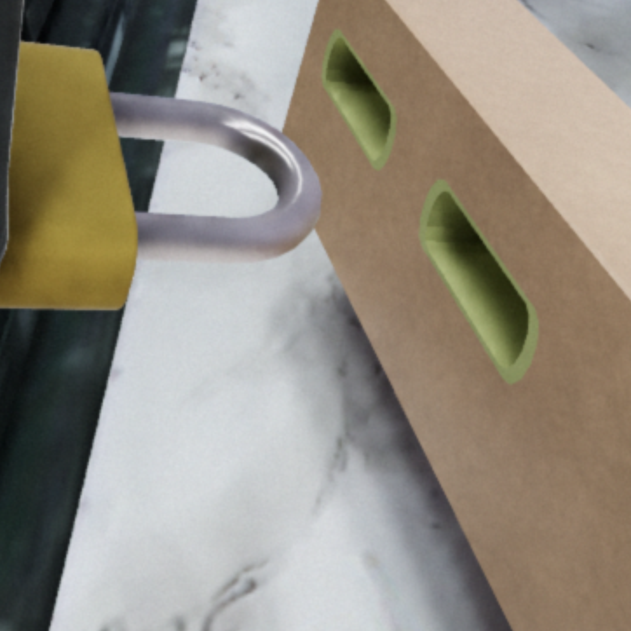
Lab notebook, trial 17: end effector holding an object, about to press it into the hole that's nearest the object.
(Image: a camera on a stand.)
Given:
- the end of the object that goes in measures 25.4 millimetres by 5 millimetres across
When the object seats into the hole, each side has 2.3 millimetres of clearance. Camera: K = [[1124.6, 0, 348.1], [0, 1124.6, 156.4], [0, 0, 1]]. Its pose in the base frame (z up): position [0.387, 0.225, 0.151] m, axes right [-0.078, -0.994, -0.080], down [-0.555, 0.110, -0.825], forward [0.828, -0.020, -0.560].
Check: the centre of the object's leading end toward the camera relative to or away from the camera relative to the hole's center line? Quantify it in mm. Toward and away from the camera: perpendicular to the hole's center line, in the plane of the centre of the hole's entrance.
5.9 mm toward
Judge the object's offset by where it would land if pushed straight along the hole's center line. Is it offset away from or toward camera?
Toward
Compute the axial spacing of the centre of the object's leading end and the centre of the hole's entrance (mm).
24.6
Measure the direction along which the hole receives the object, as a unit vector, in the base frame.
[0.21, -0.91, -0.36]
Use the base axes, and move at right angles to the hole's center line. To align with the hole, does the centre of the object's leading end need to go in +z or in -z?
-z
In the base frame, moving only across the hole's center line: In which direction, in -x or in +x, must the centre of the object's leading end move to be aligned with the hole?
-x
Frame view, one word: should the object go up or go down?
down
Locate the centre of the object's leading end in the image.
[317, 185]
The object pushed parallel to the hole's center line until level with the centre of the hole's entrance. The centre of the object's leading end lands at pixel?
[500, 198]
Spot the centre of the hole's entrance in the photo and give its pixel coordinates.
[472, 274]
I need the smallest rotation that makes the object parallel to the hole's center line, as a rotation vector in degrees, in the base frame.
[-1, 0, -1]
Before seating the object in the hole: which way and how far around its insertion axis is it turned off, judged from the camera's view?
clockwise 8°
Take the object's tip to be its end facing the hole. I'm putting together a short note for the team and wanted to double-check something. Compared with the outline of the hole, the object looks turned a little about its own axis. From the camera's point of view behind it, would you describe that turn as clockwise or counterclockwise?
Clockwise
